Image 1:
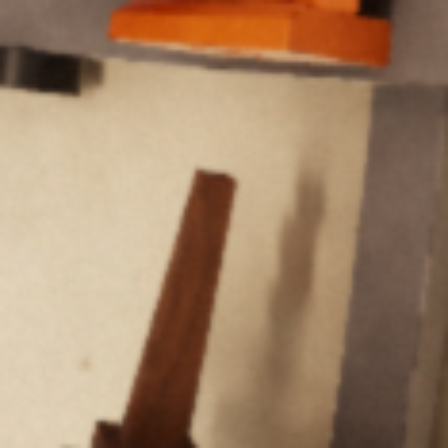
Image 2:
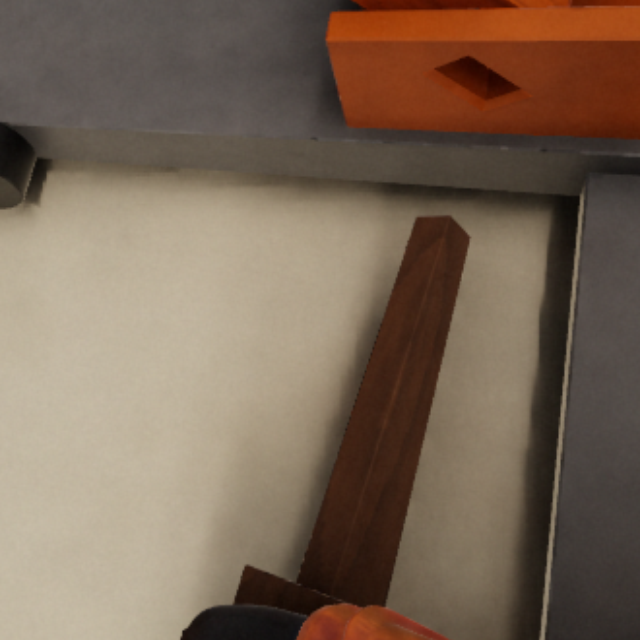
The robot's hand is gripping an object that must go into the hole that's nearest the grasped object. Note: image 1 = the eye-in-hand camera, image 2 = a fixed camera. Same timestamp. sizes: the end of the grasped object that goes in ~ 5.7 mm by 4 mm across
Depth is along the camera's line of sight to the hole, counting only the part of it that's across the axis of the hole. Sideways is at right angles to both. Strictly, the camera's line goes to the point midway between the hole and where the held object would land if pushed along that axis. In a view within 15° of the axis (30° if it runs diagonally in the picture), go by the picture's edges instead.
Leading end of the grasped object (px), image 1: (216, 173)
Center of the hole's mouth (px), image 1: (227, 51)
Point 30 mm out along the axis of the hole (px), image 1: (207, 277)
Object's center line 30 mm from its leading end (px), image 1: (167, 380)
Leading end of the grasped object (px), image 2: (443, 225)
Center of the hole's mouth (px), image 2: (476, 83)
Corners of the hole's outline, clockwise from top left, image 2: (429, 74), (467, 59), (523, 93), (483, 105)
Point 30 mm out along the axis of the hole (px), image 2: (444, 348)
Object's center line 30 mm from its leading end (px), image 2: (367, 498)
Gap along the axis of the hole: 16.3 mm
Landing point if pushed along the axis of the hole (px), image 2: (460, 90)
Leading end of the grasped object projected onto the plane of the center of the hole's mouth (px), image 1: (227, 51)
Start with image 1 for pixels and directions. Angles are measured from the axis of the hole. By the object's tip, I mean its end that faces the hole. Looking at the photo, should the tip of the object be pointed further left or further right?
It should be pointed further left.
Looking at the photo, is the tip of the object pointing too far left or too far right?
It's pointing too far right.
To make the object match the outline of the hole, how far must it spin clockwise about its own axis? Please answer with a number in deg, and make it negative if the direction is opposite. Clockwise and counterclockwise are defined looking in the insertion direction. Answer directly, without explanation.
-13
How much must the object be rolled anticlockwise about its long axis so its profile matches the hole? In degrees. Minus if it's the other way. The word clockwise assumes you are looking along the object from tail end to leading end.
13
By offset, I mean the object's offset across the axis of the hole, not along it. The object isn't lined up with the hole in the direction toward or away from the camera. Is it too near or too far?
Too far
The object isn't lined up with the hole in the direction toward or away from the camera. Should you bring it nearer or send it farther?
Nearer
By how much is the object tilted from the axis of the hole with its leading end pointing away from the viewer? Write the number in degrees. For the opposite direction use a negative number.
-1
